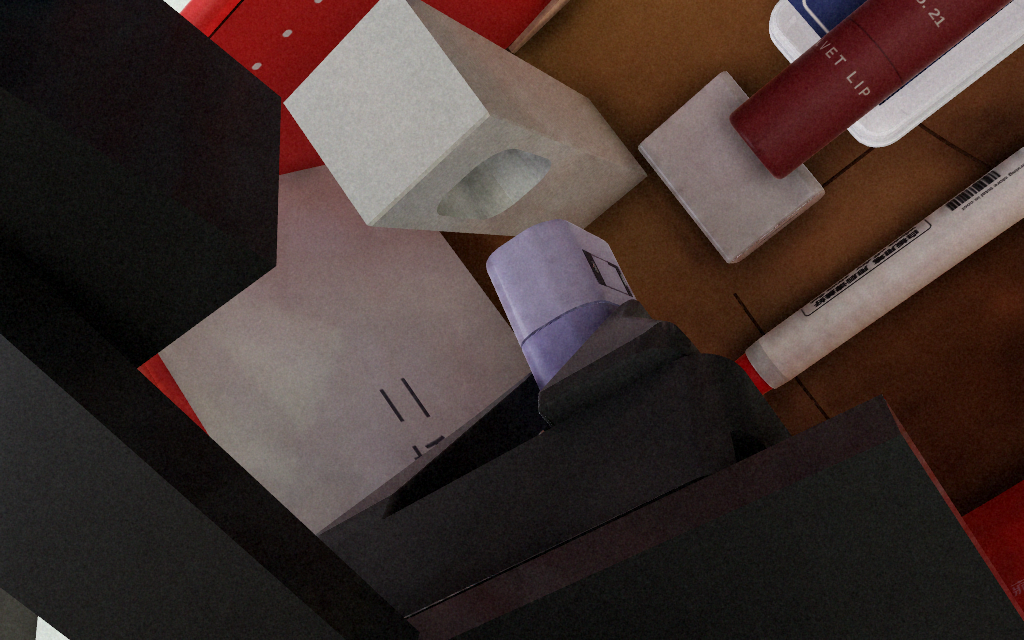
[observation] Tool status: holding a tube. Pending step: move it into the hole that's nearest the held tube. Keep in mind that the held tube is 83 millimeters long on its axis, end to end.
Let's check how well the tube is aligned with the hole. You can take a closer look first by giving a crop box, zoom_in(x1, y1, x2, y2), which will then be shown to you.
zoom_in(360, 70, 630, 340)
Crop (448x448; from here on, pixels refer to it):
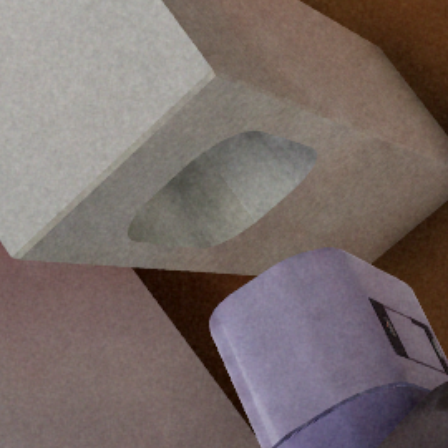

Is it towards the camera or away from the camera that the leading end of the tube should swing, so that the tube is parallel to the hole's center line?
Towards

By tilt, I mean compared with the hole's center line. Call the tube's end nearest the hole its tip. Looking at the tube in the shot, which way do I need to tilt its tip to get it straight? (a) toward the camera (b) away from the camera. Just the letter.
a

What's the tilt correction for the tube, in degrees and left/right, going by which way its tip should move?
9.8° left

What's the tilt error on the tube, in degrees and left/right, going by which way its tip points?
9.8° right

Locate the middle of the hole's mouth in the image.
(227, 193)

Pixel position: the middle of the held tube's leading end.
(312, 305)

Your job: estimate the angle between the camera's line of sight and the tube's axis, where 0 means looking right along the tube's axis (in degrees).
67.7°

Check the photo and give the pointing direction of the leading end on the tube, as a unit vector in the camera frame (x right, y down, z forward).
[-0.38, -0.86, 0.33]

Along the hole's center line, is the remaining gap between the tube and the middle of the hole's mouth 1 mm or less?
No

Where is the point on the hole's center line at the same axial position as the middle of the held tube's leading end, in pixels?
(310, 306)

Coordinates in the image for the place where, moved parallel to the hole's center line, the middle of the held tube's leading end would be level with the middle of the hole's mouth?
(230, 192)

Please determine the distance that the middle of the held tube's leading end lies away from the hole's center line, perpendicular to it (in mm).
0.4 mm
